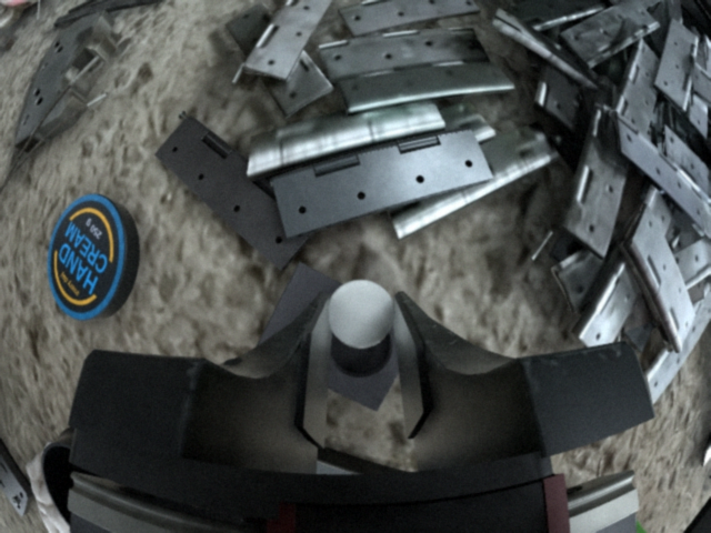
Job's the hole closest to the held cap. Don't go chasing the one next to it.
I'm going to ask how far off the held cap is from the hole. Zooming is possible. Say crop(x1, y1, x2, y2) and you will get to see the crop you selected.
crop(270, 160, 510, 400)
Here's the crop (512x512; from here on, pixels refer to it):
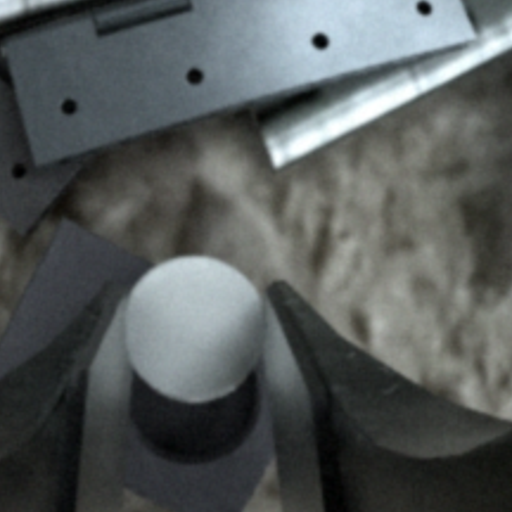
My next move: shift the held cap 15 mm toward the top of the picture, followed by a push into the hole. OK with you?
No. That move goes the wrong way. Tilt the held cap's back end 2° to the right and 12° toward the bottom of the picture, pivoting on its leading end. Move the held cap 15 mm toward the bottom of the picture. Then slide it straight in.
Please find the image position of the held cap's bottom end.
(194, 336)
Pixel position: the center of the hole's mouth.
(192, 397)
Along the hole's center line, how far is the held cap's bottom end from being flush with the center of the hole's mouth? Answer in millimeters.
Can't tell exactly from nearly end-on: probably 0 to 13 mm. A side view would settle it.
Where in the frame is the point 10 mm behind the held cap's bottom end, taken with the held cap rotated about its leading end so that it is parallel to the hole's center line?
(195, 339)
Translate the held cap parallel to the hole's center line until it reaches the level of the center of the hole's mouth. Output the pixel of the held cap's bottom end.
(193, 334)
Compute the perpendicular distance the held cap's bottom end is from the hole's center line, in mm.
15
